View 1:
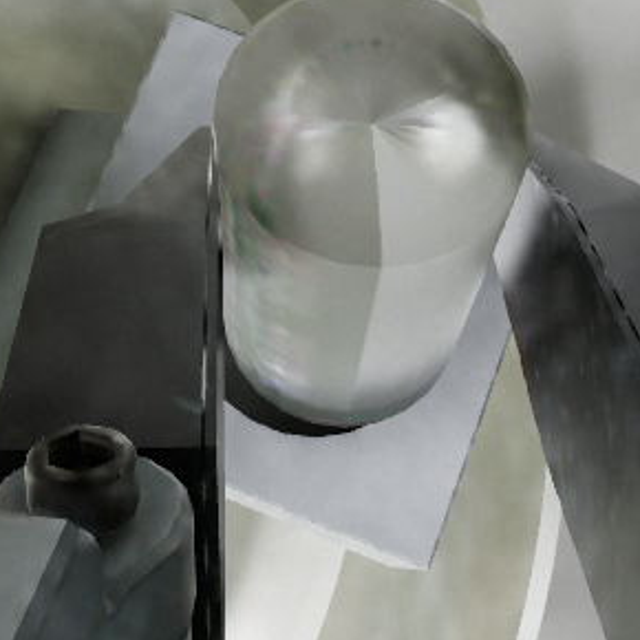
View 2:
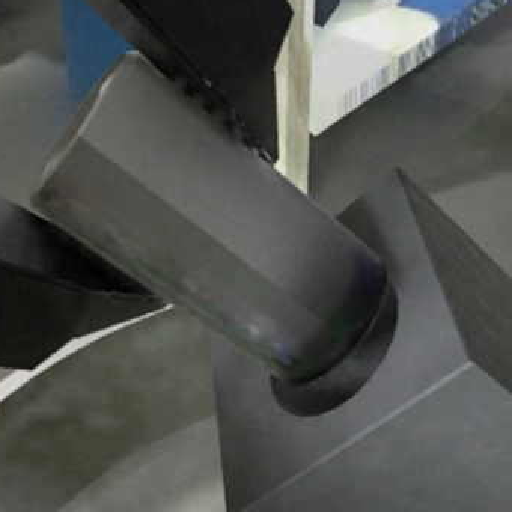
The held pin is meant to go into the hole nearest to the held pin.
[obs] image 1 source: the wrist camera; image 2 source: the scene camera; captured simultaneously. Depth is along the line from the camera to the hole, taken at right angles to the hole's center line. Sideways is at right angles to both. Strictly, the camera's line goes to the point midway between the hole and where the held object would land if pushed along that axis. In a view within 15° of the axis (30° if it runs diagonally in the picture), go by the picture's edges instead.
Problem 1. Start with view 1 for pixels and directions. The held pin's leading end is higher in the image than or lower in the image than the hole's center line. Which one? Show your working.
Leading end at [339, 314], hole at [312, 309]
Gap along the axis ≈ 2.5 mm
Pushed straight in, it lands at [338, 318]
Its miss has a component of 9.1 px toward the bottom of the picture
Scale that way ≈ 9.53 px/mm
Offset = 9.1 / 9.53 = 1.0 mm
So: lower
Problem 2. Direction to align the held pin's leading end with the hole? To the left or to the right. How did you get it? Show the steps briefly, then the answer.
Leading end at [339, 314], hole at [312, 309]
Gap along the axis ≈ 2.5 mm
Pushed straight in, it lands at [338, 318]
Its miss has a component of 25.6 px to the right
Scale that way ≈ 9.58 px/mm
Offset = 25.6 / 9.58 = 2.7 mm
So: left
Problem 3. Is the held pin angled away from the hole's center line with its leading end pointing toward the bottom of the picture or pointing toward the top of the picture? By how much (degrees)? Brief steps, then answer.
Leading end at [339, 314]
30 mm back along its center line: [358, 200]
If it were straight, that would be at [360, 259]
The difference has a component of 60.5 px toward the top of the picture
At about 11.67 px/mm, that's 60.5 / 11.67 = 5.2 mm
Its tail end leans asin(5.2 / 30) = 10° that way, so its leading end points toward the bottom of the picture
So: down, 10 deg
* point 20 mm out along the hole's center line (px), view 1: [321, 275]
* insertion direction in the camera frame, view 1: [0.04, 0.28, 0.96]
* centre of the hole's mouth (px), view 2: [330, 341]
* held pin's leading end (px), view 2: [333, 322]
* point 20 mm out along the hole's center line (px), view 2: [240, 276]
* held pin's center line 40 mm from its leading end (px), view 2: [119, 158]
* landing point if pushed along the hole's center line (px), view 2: [343, 330]
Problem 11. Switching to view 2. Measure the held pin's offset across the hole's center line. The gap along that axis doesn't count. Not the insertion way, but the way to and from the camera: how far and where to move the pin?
1.2 mm farther from the camera
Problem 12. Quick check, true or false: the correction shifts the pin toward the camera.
False
